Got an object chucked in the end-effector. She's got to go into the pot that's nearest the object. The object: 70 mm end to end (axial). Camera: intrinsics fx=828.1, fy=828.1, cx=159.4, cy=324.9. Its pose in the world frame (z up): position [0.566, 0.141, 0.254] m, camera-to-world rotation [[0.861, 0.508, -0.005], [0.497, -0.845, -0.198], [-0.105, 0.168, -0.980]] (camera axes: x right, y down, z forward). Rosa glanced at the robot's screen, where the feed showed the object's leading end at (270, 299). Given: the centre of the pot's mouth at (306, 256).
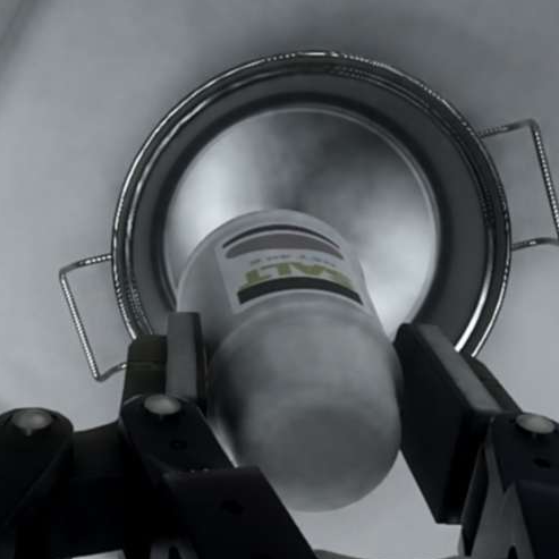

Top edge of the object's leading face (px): (275, 208)
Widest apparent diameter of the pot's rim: 390 px
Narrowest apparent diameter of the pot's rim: 379 px
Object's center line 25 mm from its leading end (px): (284, 342)
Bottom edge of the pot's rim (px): (300, 440)
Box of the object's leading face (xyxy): [176, 208, 363, 383]
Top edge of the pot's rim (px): (312, 56)
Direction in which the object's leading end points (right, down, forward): [0.00, -0.39, 0.92]
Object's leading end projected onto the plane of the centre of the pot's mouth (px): (269, 295)
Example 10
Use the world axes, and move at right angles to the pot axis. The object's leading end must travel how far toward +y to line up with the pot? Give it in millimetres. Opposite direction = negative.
13.2
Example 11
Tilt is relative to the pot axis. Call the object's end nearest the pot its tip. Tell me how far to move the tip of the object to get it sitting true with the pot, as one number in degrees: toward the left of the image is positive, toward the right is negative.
-6°
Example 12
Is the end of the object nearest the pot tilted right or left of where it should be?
left
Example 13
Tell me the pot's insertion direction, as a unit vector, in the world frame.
[0.00, 0.00, -1.00]
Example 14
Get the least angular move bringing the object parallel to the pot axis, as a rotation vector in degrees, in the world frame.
[-9, -12, 0]
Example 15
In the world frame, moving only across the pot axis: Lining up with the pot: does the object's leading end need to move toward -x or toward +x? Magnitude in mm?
2.8 mm +x
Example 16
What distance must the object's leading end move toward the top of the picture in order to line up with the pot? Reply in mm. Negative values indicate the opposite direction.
10.0
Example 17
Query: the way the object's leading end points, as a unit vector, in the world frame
[-0.20, 0.15, -0.97]
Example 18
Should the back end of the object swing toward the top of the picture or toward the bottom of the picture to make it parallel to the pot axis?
Up
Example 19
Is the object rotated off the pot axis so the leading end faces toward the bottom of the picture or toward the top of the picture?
Up
